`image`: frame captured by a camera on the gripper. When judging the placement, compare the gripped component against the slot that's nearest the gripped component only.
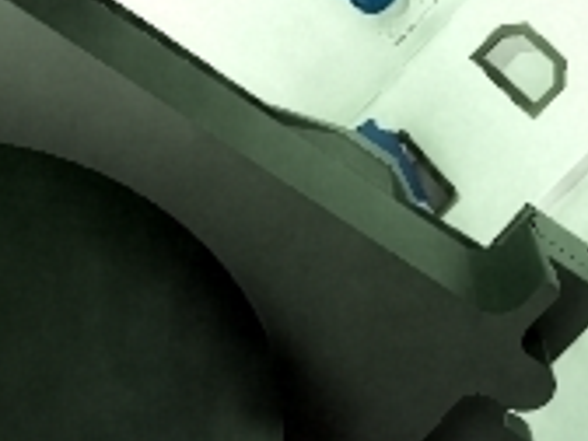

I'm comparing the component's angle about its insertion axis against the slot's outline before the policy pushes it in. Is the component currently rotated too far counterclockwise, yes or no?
No.

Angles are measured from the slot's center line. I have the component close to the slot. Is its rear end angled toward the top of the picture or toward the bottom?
Bottom
